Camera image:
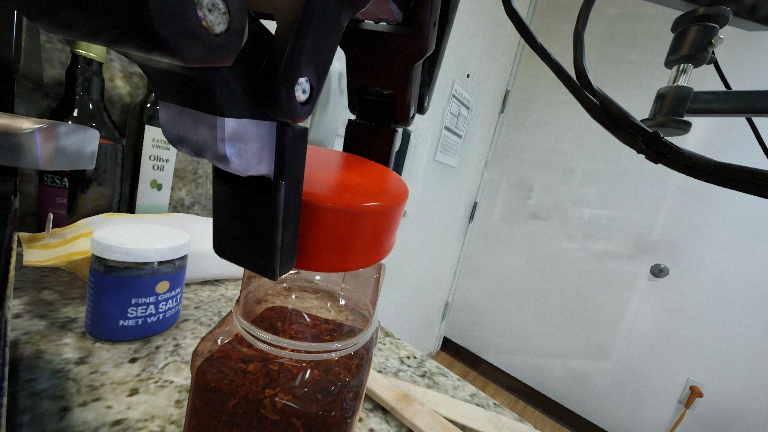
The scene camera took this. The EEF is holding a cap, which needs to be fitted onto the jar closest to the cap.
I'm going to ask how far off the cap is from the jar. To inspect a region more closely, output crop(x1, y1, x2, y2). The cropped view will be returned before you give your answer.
crop(180, 100, 440, 360)
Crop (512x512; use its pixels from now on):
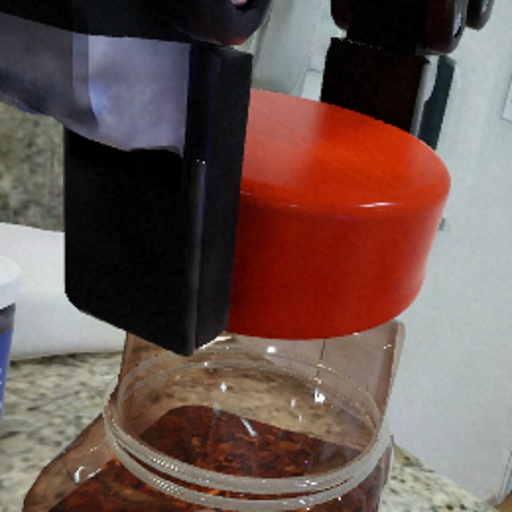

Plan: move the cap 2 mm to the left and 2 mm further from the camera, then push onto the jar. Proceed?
No. That move goes the wrong way. Swing the cap's top 15 deg further from the camera, pivoting on its lower end. Move the cap 2 mm to the right and 2 mm further from the camera. Then push it straight on.

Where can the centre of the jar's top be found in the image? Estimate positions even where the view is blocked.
[278, 300]

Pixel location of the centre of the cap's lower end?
[275, 246]

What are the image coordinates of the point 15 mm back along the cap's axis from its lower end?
[289, 170]

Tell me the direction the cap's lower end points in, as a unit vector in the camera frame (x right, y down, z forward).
[-0.24, 0.89, 0.39]

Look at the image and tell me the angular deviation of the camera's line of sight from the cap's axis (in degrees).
62

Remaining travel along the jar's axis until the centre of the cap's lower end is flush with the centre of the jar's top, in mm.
11 mm

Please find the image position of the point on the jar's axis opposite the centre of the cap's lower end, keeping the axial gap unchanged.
[289, 246]

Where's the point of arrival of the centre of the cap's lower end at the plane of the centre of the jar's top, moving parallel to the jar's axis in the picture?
[264, 302]
